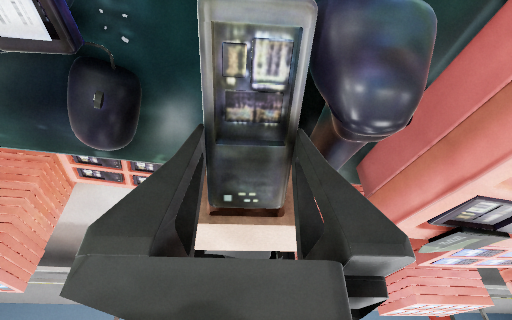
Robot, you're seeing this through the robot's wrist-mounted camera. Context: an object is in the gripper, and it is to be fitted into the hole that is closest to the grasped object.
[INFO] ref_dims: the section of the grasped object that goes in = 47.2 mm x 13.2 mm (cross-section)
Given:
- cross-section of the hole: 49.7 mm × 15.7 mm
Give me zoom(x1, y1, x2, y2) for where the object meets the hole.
zoom(150, 0, 450, 300)
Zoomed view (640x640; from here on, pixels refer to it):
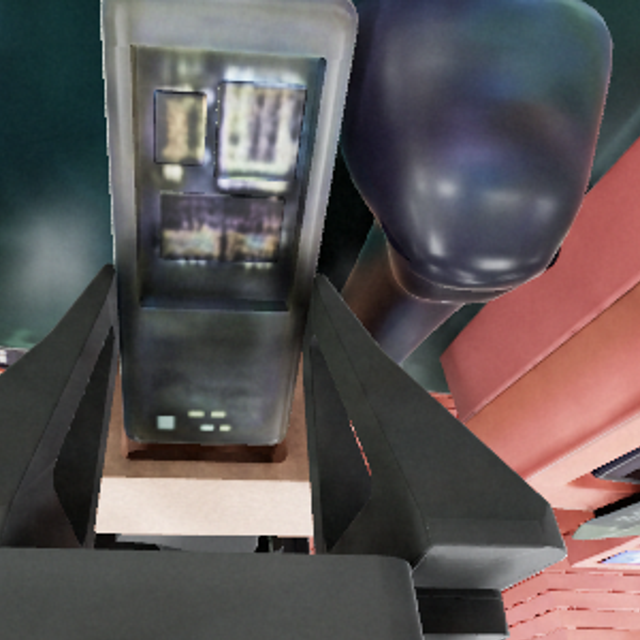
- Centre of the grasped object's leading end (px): x=205, y=432
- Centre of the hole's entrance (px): x=204, y=438
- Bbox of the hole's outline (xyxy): [119, 412, 288, 463]
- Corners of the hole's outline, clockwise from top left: x=124, y=412, x=283, y=418, x=288, y=463, x=119, y=459
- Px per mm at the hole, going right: 3.3
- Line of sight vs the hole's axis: 29°
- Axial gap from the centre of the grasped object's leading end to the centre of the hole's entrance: 3.4 mm
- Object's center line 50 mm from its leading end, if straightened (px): x=220, y=323
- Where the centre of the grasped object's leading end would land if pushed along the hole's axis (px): x=205, y=438
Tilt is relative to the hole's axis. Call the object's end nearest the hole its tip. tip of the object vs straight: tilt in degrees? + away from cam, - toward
-17°
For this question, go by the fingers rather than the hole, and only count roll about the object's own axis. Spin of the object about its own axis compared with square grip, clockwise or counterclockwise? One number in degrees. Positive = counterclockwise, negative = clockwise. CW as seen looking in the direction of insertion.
+1
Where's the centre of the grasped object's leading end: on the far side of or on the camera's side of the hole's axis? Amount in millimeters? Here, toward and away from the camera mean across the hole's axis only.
0.0 mm
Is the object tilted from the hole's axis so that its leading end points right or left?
Right
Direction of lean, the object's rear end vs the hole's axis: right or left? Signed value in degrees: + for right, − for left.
-3
